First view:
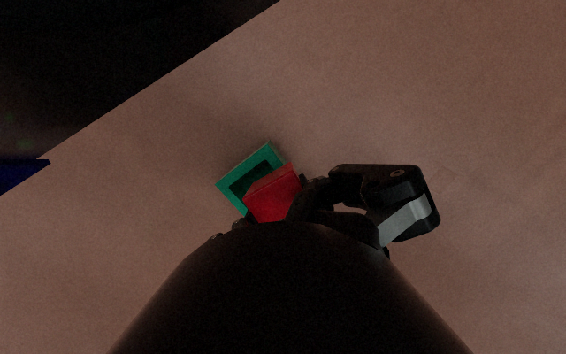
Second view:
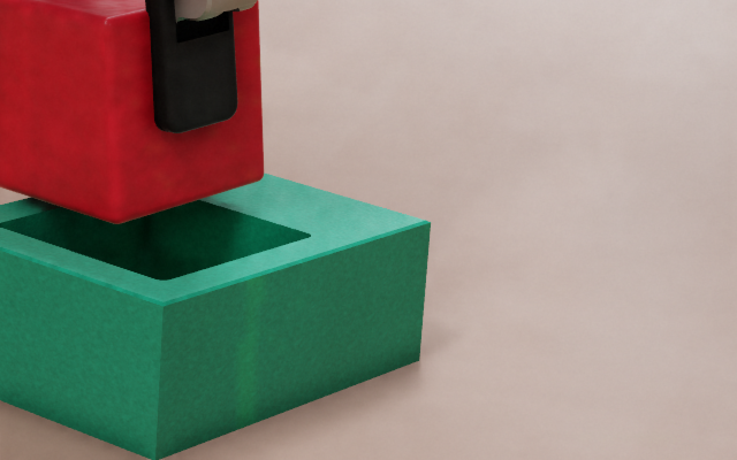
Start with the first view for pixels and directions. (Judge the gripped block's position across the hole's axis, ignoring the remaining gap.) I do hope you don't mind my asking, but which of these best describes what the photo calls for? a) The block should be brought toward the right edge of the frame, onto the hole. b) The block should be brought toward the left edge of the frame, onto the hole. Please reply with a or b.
b
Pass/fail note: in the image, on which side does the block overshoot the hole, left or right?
Right
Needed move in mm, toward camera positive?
-6.9 mm
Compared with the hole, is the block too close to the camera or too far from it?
Too close
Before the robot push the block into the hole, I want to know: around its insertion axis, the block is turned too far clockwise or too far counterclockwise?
Too far clockwise
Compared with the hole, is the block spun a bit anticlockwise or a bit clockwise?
clockwise
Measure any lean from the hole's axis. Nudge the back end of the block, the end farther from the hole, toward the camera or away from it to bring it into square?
Away from it
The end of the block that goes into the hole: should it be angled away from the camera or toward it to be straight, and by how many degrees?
Toward the camera, 5°
